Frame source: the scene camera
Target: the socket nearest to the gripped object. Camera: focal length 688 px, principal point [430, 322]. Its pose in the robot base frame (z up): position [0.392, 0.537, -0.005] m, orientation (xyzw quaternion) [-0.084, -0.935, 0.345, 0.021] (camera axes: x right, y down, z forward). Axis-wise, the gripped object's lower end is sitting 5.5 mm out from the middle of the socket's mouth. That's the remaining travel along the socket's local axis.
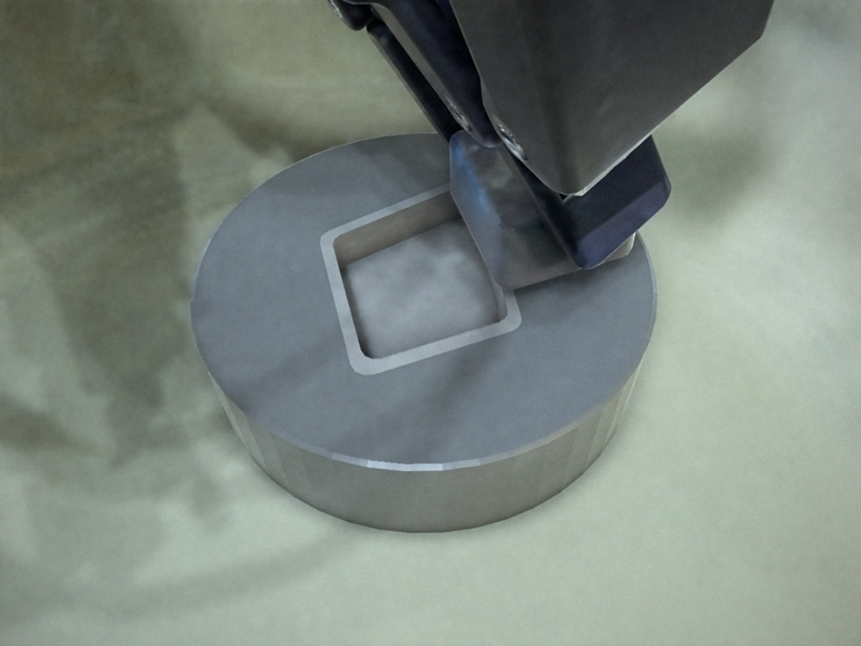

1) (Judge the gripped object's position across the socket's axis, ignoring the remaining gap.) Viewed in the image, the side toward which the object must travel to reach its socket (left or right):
Left
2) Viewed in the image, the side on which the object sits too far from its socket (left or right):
Right
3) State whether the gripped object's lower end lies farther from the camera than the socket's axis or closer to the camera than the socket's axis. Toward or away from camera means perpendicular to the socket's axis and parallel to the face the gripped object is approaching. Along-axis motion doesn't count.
farther
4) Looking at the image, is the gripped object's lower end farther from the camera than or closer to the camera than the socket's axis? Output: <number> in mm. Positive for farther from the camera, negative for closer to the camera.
11.5
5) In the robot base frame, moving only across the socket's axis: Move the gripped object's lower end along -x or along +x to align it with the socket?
+x
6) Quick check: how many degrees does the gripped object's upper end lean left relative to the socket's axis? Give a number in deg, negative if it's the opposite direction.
1
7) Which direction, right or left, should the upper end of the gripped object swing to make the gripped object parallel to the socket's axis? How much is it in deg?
right, 1 deg
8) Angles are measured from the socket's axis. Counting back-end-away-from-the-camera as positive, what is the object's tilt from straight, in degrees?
3 degrees
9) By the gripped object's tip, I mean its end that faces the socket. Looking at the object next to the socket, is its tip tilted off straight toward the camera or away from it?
Its tip is tilted off toward the camera.
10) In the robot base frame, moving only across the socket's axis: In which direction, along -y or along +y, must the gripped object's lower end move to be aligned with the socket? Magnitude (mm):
+y, 4.9 mm
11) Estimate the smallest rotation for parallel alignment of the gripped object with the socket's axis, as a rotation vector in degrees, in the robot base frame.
[-3, -1, 0]
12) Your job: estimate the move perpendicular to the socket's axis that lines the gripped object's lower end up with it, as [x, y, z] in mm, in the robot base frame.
[26.6, 4.9, 0.0]
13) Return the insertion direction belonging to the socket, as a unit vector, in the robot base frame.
[0.00, 0.00, -1.00]
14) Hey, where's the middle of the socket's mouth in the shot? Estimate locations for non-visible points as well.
[423, 263]
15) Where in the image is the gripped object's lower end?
[540, 213]
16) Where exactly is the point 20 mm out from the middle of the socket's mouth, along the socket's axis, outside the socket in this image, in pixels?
[420, 188]
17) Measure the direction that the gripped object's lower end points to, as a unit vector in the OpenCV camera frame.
[0.04, 0.69, 0.72]
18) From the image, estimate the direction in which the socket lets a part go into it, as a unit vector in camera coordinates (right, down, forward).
[0.02, 0.65, 0.76]
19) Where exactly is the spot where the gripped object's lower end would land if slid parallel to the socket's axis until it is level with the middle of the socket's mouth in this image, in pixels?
[537, 232]
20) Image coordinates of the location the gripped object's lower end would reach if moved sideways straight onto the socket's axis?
[422, 244]
